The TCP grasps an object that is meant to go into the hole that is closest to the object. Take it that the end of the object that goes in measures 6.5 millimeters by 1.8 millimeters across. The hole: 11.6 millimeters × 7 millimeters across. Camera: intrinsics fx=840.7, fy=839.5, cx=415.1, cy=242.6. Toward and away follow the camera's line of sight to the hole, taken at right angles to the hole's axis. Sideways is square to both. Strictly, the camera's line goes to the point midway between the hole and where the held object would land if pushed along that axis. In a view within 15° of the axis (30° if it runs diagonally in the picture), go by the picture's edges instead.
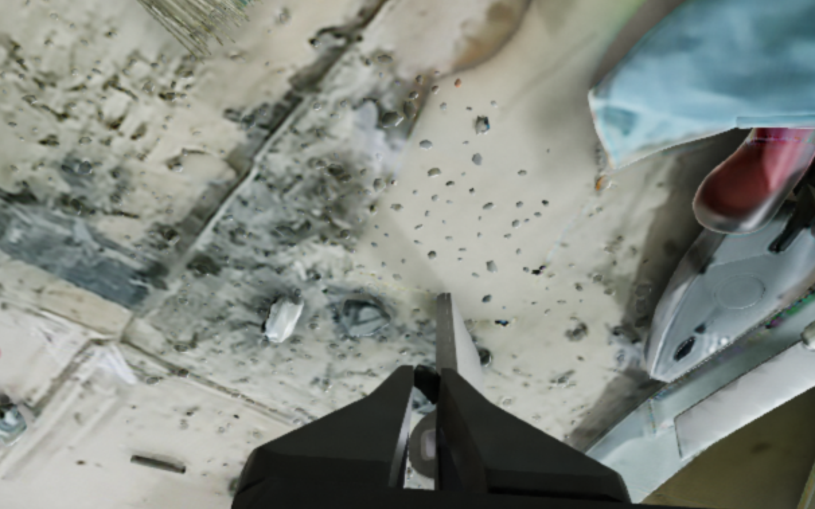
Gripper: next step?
Swing the object's back end 3° towards the camera, pivoting on its leading end. Twist it 3° counterclockwise, as seen from its back end. Then slide it straight in.
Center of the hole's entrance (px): [449, 440]
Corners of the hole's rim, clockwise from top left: [425, 433], [471, 423], [473, 447], [426, 457]
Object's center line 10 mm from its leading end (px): [421, 374]
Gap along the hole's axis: 13.8 mm
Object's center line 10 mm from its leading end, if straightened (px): [423, 375]
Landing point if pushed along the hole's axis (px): [455, 436]
